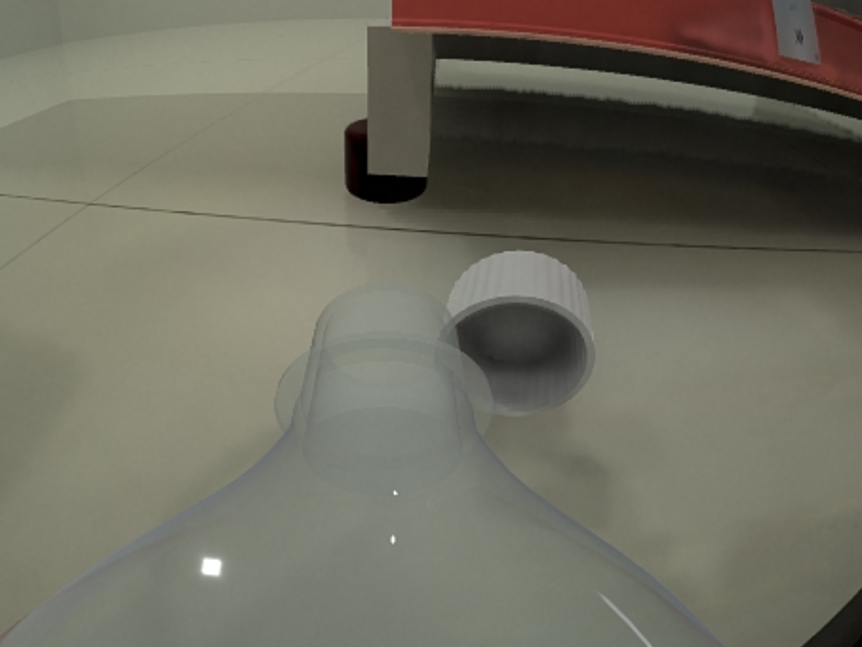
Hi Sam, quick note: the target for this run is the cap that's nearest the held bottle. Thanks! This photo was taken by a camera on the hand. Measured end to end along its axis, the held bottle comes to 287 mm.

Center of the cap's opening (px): (514, 362)
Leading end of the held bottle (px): (385, 341)
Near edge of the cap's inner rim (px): (534, 304)
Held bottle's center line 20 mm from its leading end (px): (382, 429)
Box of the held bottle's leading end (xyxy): [314, 282, 456, 389]
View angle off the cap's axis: 43 deg
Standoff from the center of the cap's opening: 0.49 cm
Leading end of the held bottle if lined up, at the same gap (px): (512, 381)
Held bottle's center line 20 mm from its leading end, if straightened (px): (346, 425)
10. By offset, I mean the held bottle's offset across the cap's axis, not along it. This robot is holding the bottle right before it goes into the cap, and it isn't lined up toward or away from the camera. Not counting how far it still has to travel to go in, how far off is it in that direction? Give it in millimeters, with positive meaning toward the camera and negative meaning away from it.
+2.8 mm
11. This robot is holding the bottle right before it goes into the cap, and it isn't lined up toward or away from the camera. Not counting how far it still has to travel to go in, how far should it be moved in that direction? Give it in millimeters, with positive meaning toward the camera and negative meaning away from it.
-2.8 mm
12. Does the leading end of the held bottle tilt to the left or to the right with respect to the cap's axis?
Left
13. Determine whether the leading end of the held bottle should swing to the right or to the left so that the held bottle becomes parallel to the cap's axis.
Right
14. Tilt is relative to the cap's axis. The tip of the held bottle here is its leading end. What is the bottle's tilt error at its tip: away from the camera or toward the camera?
The tip is off by 2° away from the camera.
